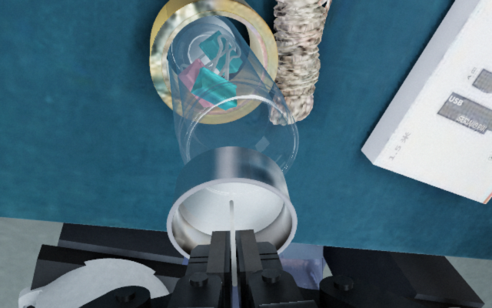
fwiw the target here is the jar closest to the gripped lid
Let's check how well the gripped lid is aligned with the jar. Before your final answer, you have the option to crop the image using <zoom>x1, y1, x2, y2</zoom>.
<zoom>80, 30, 350, 300</zoom>
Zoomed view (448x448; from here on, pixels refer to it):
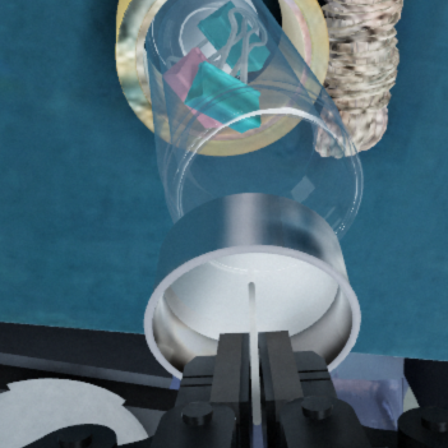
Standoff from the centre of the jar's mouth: 38.3 mm
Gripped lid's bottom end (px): [250, 266]
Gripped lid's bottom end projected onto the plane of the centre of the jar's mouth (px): [230, 195]
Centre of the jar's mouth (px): [269, 197]
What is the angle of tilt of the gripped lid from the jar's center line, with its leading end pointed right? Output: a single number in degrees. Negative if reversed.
9
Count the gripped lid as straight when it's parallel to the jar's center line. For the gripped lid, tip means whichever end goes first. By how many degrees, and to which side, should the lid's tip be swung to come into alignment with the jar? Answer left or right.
9 degrees, left
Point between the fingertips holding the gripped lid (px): [256, 386]
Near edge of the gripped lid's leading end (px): [224, 195]
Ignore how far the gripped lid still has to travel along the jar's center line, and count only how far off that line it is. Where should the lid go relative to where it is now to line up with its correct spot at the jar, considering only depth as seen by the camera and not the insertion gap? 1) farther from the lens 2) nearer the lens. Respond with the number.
1
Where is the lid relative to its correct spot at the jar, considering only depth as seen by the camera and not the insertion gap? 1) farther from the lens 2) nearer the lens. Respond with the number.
2
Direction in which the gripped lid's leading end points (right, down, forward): [-0.06, -0.60, 0.79]
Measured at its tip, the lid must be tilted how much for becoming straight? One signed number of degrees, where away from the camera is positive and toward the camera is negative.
+5°
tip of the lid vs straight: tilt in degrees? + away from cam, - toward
-5°
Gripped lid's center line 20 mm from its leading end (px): [253, 323]
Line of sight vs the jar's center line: 31°
